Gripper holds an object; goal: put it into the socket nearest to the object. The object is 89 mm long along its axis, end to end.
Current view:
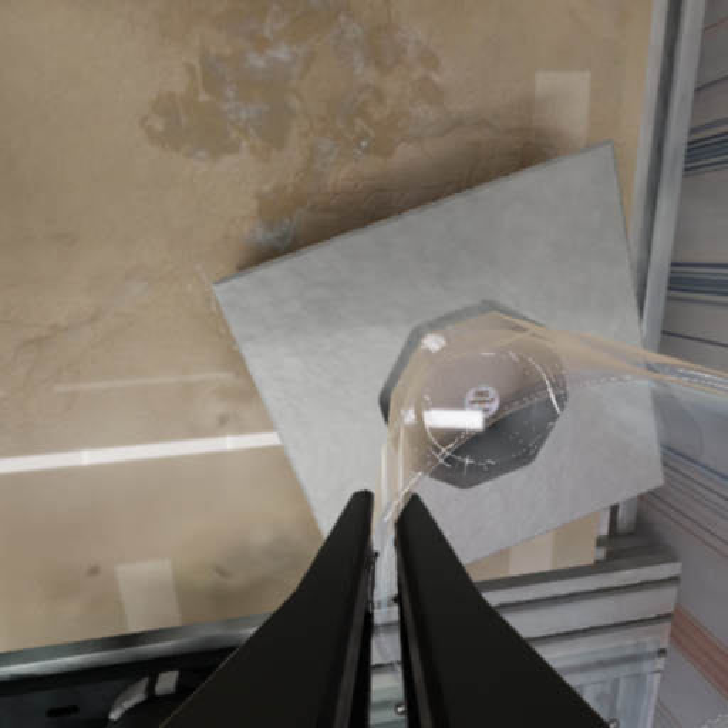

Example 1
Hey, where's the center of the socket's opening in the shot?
x=476, y=399
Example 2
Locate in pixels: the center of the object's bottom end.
x=479, y=398
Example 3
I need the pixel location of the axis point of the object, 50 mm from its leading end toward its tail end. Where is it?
x=526, y=471
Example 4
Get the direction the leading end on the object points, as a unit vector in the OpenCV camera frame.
[0.01, -0.30, 0.95]
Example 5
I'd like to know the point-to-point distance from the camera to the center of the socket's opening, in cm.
17.5 cm
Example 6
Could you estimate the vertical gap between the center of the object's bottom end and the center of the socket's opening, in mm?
8.2 mm
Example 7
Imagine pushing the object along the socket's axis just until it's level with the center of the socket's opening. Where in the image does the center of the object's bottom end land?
x=471, y=391
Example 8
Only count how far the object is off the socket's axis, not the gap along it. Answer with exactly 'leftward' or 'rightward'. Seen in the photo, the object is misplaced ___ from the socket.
leftward
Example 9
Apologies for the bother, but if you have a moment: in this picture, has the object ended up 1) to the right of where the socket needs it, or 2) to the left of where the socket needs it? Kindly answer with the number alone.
2
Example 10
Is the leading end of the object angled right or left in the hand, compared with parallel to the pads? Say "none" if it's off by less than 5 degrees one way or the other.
none
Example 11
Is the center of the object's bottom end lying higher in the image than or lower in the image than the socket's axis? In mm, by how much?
higher, 3.4 mm
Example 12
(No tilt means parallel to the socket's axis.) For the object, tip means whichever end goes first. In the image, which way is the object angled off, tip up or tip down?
Tip up
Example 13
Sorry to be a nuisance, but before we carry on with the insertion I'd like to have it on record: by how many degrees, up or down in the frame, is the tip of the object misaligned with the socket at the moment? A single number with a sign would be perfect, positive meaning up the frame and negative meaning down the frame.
+3°
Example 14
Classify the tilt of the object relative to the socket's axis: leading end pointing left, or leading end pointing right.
right
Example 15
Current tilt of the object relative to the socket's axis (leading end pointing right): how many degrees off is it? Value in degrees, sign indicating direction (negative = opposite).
9
